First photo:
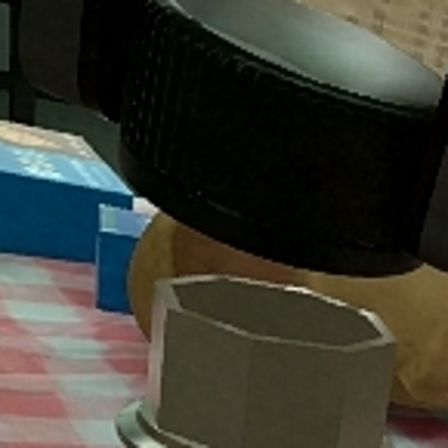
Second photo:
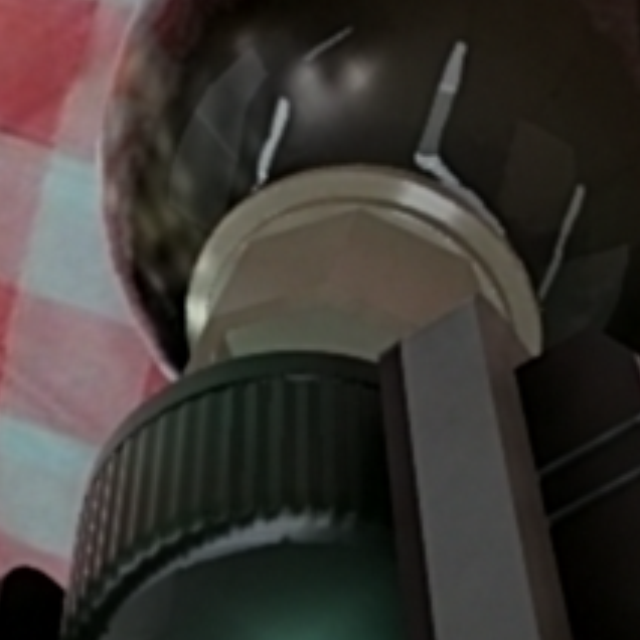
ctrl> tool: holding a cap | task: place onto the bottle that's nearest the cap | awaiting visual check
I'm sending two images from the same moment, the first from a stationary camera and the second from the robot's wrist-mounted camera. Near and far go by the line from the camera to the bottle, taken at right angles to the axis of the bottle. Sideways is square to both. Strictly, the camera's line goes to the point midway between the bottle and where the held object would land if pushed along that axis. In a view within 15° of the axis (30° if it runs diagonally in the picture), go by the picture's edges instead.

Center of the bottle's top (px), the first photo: (280, 311)
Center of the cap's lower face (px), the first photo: (284, 206)
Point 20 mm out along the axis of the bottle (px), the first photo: (301, 126)
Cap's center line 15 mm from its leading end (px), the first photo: (313, 67)
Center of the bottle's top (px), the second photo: (325, 434)
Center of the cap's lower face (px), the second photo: (297, 534)
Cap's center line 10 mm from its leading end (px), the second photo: (297, 627)
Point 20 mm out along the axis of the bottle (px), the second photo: (266, 590)
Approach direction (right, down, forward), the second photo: [0.21, -0.53, 0.82]
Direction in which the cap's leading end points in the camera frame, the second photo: [0.01, -0.58, 0.82]
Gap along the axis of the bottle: 11.6 mm
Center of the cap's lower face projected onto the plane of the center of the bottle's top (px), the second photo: (329, 447)
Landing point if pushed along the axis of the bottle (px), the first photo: (272, 311)
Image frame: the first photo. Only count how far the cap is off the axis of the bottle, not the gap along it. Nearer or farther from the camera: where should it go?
farther
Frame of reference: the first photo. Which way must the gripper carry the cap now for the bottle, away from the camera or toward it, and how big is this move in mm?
Away from the camera, 0.9 mm.
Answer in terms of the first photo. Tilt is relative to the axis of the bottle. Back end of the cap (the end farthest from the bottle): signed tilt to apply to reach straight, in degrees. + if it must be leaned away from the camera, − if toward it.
11.1°
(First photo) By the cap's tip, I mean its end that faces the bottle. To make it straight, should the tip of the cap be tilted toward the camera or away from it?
The tip should be tilted 11.1° toward the camera.
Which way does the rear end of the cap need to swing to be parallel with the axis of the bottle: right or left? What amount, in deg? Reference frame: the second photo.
Left, 11.8°
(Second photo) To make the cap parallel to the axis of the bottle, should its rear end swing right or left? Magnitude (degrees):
Left, 11.8°
